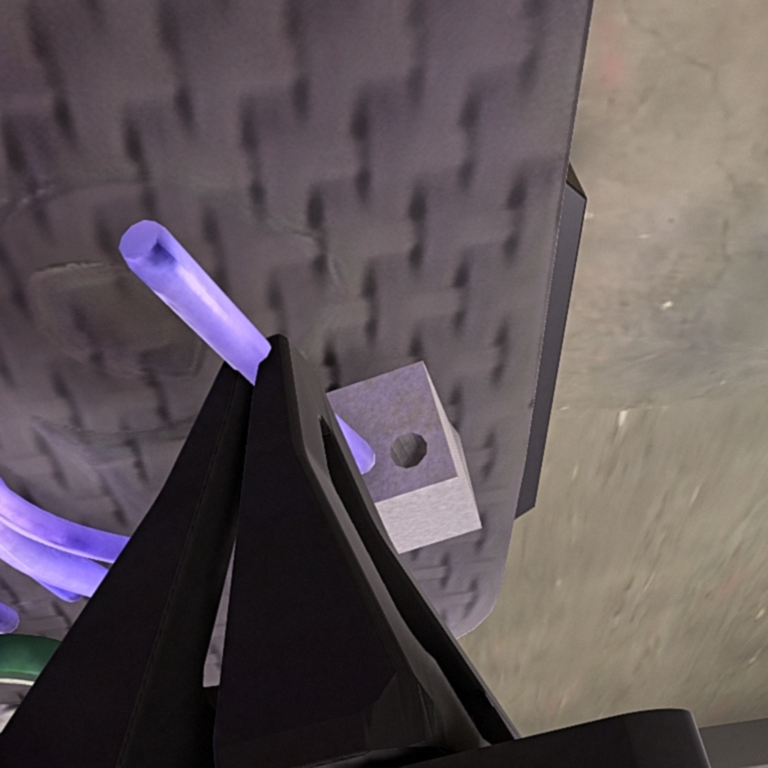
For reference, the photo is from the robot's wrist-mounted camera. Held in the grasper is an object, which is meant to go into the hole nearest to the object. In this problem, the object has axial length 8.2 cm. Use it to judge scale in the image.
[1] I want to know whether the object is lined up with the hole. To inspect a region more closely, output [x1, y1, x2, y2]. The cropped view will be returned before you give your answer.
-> [280, 390, 450, 560]
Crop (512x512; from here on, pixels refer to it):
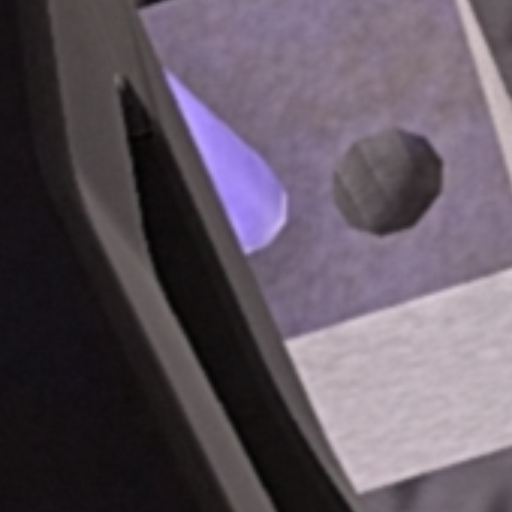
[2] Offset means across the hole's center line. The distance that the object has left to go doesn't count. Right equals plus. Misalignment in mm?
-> -9 mm
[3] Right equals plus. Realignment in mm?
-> 9 mm
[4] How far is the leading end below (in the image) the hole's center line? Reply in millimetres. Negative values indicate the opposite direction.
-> 4
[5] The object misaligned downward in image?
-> Yes
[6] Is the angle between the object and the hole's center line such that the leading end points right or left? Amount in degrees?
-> Right, 6°
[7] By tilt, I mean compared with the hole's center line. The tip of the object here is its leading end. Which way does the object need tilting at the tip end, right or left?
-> Left
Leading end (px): (250, 216)
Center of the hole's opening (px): (387, 181)
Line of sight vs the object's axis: 30°
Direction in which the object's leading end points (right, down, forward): [0.33, 0.42, 0.84]
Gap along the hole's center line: 5 mm
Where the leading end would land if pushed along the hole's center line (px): (267, 240)
